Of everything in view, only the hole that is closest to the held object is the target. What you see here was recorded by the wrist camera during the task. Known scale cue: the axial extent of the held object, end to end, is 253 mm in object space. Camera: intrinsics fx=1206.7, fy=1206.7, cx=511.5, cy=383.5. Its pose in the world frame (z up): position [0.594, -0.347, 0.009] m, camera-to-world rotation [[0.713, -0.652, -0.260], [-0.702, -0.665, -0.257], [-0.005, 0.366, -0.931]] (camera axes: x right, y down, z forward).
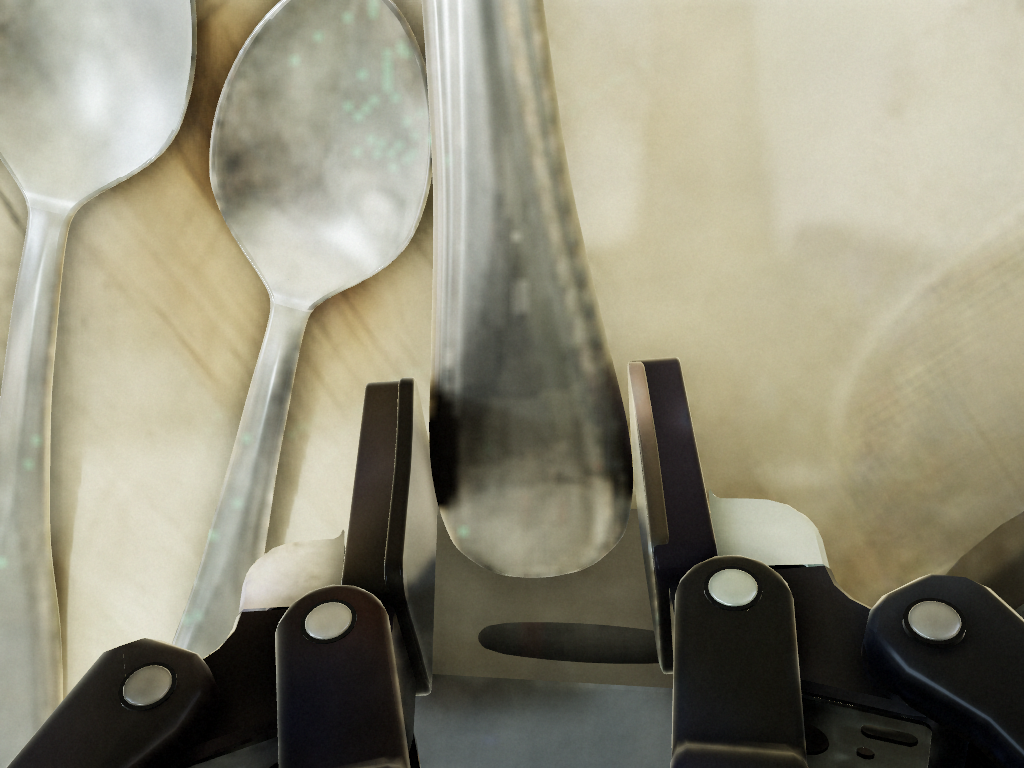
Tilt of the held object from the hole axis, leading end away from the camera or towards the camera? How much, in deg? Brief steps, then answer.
If it were straight, the held object would be seen about 60° from end-on
It's seen about 55° from end-on
Its rear end leans 60 - 55 = 5° towards the camera, so its leading end points away from the camera
Final answer: 5 deg away

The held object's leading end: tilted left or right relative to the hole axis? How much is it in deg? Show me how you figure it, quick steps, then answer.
Leading end at [542, 574]
50 mm back along its center line: [509, 249]
If it were straight, that would be at [563, 238]
The difference has a component of 51.4 px left
At about 7.79 px/mm, that's 51.4 / 7.79 = 6.6 mm
Its rear end leans asin(6.6 / 50) = 8° that way, so its leading end points right
Final answer: 8 deg right

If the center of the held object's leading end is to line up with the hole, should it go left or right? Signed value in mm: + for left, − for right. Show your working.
Leading end at [542, 574], hole at [582, 642]
Gap along the axis ≈ 12.7 mm
Pushed straight in, it lands at [537, 648]
Its miss has a component of 44.6 px left
Scale that way ≈ 6.7 px/mm
Offset = 44.6 / 6.7 = 6.7 mm
Final answer: -6.7

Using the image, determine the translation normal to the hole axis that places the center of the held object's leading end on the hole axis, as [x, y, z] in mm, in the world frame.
[4.6, -5.0, -2.0]

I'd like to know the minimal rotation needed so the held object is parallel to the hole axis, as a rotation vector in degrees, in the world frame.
[-3, 4, -8]

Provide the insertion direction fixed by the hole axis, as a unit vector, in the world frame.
[-0.73, -0.68, 0.00]

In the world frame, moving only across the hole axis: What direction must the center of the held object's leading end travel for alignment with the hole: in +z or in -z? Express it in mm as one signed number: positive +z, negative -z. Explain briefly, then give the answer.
Move right ≈ 6.7 mm, along [0.68, -0.73, 0.07]
Move away from the camera ≈ 2.5 mm, along [0.05, -0.05, -1.00]
z: 6.7 × 0.07 + 2.5 × -1.0 = -2.0 mm
Final answer: -2.0

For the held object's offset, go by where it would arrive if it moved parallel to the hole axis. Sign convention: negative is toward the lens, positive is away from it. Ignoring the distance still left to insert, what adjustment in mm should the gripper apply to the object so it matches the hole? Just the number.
2.5

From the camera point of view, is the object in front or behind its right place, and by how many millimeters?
In front, 2.5 mm

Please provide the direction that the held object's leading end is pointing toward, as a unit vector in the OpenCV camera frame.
[0.09, 0.89, 0.44]
